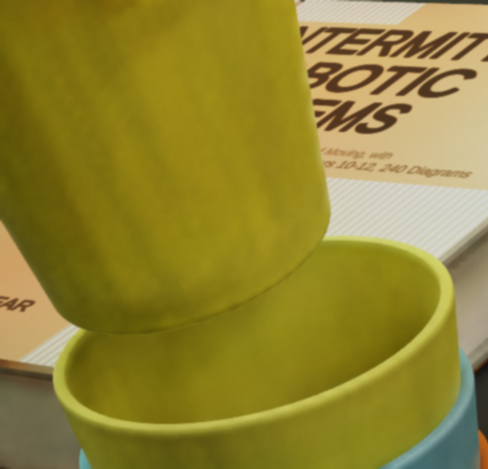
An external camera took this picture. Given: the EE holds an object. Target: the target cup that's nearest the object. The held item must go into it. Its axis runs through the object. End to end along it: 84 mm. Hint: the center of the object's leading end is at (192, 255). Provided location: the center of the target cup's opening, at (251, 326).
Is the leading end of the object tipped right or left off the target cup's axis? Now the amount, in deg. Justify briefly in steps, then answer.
Leading end at (192, 255)
50 mm back along its center line: (105, 25)
If it were straight, that would be at (126, 10)
The difference has a component of 23.2 px left
At about 5.53 px/mm, that's 23.2 / 5.53 = 4.2 mm
Its top leans asin(4.2 / 50) = 5° that way, so its leading end points right
Final answer: 5 degrees right
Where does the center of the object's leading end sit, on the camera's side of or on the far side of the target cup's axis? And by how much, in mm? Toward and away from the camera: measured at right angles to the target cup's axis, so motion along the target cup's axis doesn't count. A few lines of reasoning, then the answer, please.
Leading end at (192, 255), target cup at (251, 326)
Gap along the axis ≈ 16.3 mm
Pushed straight in, it lands at (213, 331)
Its miss has a component of 5.0 px away from the camera
Scale that way ≈ 2.13 px/mm
Offset = 5.0 / 2.13 = 2.3 mm
Final answer: 2.3 mm to the far side
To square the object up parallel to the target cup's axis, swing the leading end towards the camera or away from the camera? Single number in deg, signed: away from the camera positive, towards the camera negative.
-5
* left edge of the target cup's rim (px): (63, 377)
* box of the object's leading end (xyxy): [55, 177, 333, 339]
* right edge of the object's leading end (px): (331, 207)
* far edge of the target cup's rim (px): (231, 254)
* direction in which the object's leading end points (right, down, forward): [0.28, 0.83, 0.47]
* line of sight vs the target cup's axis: 66 degrees
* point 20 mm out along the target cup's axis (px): (226, 232)
